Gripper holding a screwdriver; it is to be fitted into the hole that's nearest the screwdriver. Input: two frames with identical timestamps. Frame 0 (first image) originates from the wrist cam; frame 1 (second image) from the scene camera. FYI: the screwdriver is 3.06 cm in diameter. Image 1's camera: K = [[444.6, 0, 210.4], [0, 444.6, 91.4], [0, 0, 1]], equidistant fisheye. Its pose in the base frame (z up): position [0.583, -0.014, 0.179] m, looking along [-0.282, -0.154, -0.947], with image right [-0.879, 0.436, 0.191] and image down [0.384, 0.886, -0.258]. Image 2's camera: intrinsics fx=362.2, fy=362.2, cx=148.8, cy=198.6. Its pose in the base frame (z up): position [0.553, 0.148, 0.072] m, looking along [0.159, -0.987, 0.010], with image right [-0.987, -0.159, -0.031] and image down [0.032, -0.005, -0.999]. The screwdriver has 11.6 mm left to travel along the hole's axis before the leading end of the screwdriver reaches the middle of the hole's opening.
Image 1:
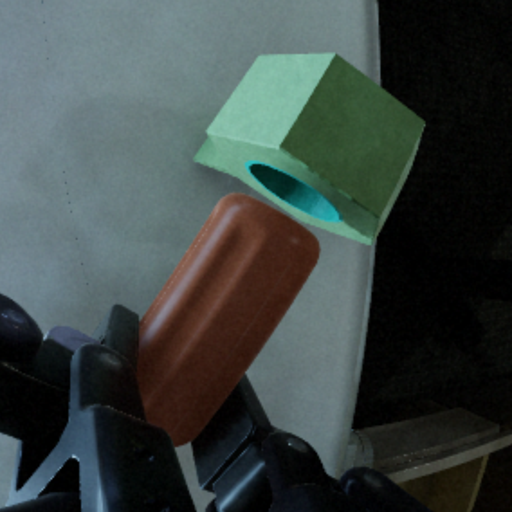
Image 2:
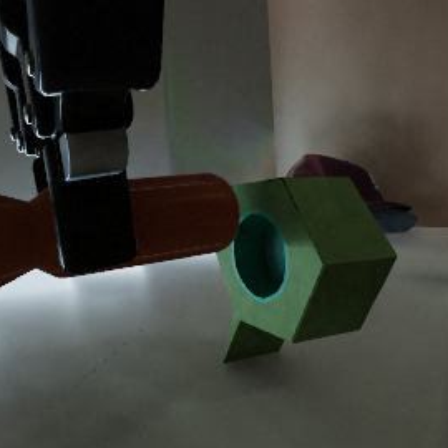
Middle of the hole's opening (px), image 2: (256, 255)
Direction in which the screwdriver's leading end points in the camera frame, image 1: [0.54, -0.80, 0.25]
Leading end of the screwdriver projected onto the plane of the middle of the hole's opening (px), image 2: (246, 210)
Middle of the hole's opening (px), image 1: (292, 193)
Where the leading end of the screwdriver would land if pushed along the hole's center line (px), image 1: (300, 178)
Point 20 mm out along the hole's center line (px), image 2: (211, 259)
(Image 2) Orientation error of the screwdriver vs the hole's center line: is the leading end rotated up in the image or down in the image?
Up
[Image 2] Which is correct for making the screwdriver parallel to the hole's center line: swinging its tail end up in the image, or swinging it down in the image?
Up
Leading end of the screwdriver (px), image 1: (277, 215)
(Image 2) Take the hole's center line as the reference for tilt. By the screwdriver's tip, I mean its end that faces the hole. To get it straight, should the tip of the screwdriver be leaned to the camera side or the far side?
Lean it 2° to the camera side.
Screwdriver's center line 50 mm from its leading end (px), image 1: (174, 371)
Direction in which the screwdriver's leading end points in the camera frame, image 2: [0.92, -0.09, 0.38]
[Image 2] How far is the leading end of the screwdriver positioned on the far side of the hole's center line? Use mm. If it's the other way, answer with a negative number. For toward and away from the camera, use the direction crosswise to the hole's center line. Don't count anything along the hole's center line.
+4
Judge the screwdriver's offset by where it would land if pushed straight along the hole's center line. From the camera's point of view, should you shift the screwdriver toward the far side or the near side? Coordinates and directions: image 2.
The near side
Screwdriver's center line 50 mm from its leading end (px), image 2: (95, 226)
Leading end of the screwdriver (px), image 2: (221, 211)
